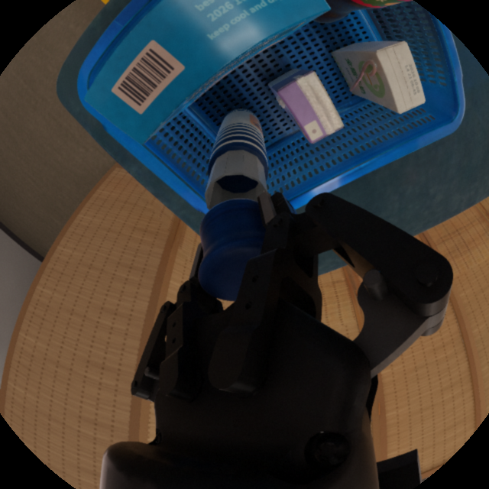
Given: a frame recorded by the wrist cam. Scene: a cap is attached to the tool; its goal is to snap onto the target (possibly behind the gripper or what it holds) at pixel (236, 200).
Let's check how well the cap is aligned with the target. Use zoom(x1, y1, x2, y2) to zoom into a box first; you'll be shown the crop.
zoom(140, 160, 290, 310)
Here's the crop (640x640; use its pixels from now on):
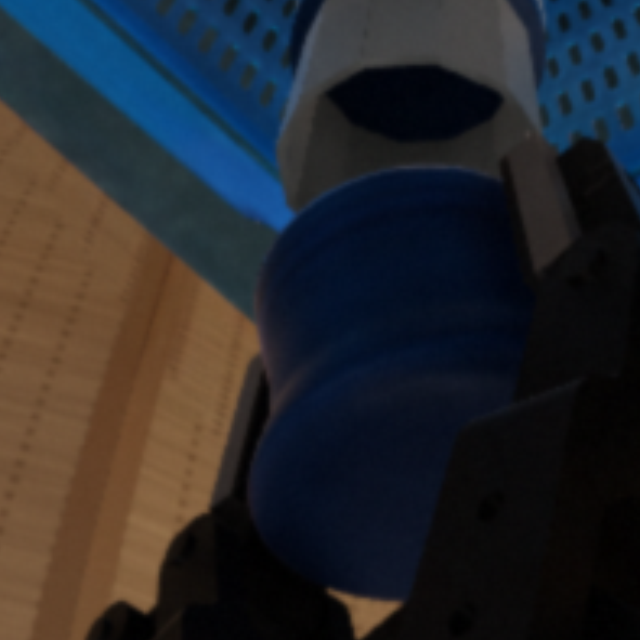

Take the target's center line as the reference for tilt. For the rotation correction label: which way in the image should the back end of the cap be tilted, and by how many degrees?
Left, 10°

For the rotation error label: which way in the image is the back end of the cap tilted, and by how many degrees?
Right, 10°

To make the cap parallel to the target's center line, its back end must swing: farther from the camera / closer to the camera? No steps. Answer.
Farther

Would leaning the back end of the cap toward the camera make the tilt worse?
Yes

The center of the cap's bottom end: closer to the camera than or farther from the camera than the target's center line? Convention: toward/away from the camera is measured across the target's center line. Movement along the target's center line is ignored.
Farther

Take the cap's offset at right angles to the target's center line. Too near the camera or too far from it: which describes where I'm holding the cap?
Too far from it.

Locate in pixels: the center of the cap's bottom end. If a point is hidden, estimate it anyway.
(413, 299)

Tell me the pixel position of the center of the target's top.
(410, 172)

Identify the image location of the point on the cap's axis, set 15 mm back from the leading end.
(429, 371)

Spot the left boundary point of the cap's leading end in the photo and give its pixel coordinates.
(254, 311)

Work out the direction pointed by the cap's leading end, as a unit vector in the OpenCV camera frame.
[-0.17, -0.70, 0.70]

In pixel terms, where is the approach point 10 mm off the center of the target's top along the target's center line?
(408, 214)

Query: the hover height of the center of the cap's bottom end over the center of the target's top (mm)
13.9

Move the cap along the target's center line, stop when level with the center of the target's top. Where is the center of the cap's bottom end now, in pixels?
(416, 238)

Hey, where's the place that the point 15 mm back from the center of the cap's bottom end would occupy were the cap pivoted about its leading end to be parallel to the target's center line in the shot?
(410, 377)
